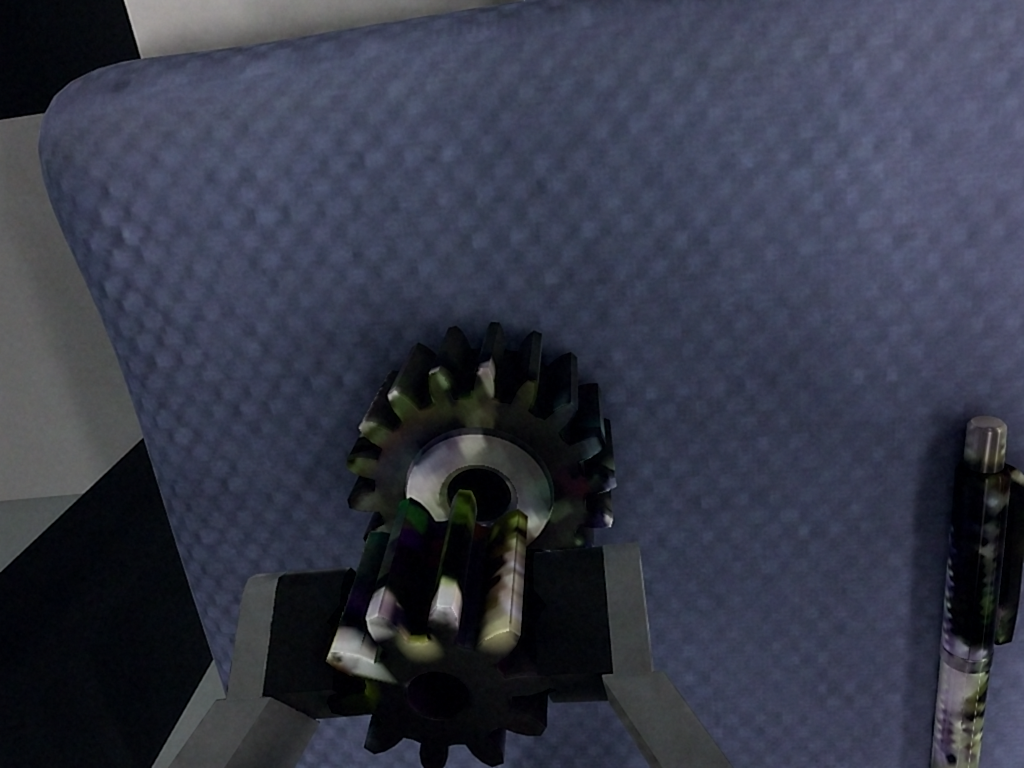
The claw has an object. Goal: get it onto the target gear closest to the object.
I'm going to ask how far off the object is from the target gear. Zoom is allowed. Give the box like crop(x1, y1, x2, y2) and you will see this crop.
crop(170, 248, 690, 768)
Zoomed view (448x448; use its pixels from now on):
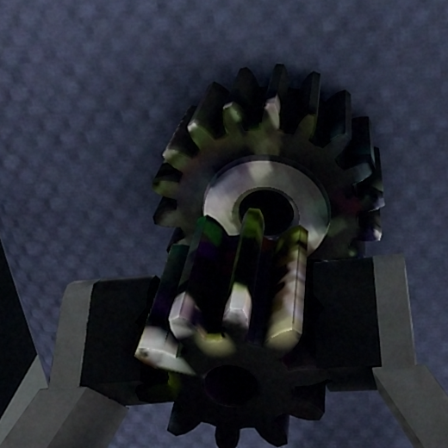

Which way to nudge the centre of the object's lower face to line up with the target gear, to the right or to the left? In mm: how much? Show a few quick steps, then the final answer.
Leading end at (249, 275), target gear at (265, 216)
Gap along the axis ≈ 23.5 mm
Pushed straight on, it lands at (263, 208)
Its miss has a component of 3.7 px to the left
Scale that way ≈ 4.73 px/mm
Offset = 3.7 / 4.73 = 0.8 mm
Final answer: Right, 0.8 mm

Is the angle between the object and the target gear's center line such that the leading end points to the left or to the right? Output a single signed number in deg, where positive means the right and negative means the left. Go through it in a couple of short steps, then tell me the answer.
Leading end at (249, 275)
20 mm back along its center line: (234, 360)
If it were straight, that would be at (232, 353)
The difference has a component of 3.3 px to the right
At about 6.47 px/mm, that's 3.3 / 6.47 = 0.5 mm
Its back end leans asin(0.5 / 20) = 1° that way, so its leading end points to the left
Final answer: -1

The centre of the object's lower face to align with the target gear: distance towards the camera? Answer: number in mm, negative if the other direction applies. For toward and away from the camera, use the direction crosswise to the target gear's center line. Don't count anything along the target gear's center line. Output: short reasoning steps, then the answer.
Leading end at (249, 275), target gear at (265, 216)
Gap along the axis ≈ 23.5 mm
Pushed straight on, it lands at (263, 208)
Its miss has a component of 7.2 px nearer to the camera
Scale that way ≈ 4.07 px/mm
Offset = 7.2 / 4.07 = 1.8 mm
Final answer: -1.8

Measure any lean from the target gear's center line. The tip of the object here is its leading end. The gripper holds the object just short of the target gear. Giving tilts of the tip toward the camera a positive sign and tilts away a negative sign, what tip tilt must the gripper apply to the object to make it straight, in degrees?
-4°
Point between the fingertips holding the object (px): (241, 271)
